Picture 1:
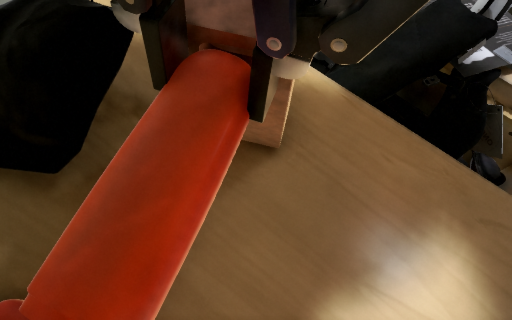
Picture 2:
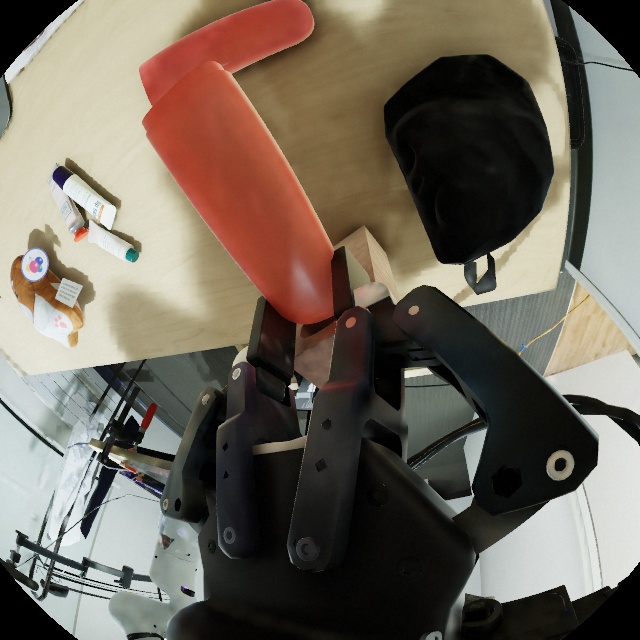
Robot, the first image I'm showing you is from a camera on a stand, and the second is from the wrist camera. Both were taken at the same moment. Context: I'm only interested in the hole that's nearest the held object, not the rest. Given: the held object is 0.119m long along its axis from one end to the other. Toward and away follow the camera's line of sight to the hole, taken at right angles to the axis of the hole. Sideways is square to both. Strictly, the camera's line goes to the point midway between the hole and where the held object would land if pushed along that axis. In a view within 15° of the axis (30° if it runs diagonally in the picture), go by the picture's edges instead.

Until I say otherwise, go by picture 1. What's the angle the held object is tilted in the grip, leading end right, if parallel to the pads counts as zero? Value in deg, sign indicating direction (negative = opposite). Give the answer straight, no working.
6

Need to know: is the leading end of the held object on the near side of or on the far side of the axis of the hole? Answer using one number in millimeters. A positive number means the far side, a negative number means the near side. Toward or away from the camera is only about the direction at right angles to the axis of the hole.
-3.1

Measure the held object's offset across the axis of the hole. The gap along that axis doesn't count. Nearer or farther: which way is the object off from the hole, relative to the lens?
Nearer

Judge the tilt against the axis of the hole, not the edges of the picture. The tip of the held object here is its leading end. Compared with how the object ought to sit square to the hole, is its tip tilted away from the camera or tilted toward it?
Toward it

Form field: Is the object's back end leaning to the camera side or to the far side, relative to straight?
The back end leans 6° to the far side.

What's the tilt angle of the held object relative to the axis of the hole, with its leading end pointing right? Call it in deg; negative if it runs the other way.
10

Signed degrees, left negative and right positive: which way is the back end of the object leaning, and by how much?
-10°
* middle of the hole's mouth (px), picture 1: [237, 60]
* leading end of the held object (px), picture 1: [232, 59]
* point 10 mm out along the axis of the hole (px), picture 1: [231, 78]
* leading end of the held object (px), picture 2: [325, 315]
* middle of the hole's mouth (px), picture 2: [326, 315]
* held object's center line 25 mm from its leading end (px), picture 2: [297, 272]
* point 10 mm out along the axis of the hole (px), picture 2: [313, 302]
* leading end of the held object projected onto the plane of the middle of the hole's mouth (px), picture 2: [328, 318]
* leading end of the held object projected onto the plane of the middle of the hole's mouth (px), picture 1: [233, 54]

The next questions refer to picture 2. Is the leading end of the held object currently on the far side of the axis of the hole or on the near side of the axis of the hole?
near side
